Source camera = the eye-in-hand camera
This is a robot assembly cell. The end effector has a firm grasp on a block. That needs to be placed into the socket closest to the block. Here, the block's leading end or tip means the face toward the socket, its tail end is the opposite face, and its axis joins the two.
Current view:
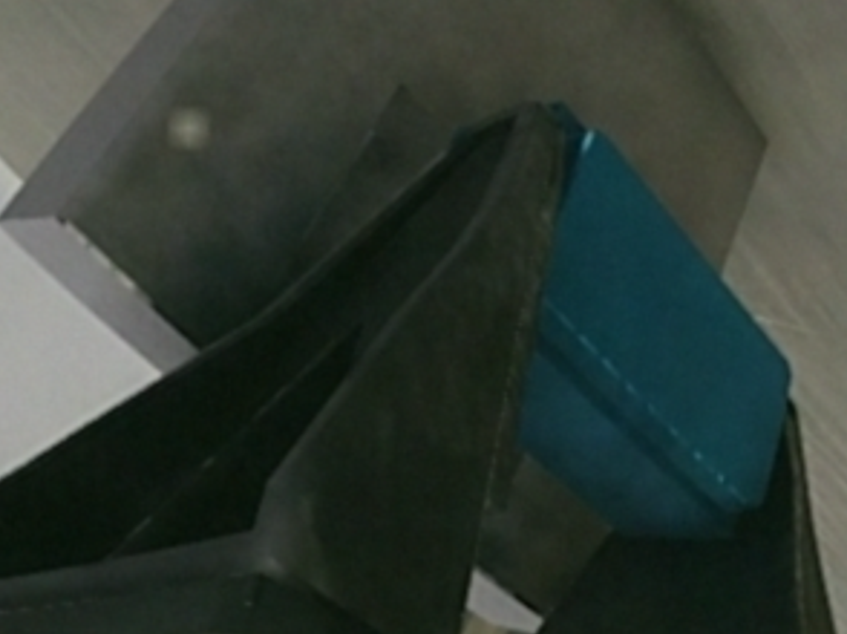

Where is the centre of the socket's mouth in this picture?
(483,318)

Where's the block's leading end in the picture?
(547,348)

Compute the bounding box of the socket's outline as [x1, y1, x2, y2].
[278, 81, 636, 523]

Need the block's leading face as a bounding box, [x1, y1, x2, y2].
[364, 126, 681, 541]

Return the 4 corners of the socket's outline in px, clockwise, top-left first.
(401,81), (636,346), (560,523), (278,273)

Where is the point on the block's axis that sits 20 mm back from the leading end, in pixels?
(660,337)

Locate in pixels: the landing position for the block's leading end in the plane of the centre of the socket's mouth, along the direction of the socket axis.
(498,347)

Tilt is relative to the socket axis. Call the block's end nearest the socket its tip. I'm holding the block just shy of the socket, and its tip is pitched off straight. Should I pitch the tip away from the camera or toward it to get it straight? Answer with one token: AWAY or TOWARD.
AWAY

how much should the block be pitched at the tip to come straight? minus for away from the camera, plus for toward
-2°

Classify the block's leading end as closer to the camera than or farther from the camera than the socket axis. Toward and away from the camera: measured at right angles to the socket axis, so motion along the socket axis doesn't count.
farther

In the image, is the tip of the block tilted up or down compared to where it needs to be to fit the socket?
down

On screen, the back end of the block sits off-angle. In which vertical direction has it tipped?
Up

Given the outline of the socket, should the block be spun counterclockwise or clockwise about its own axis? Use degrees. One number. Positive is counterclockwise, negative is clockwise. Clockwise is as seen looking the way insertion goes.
0

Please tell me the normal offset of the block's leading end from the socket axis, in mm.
5.6 mm
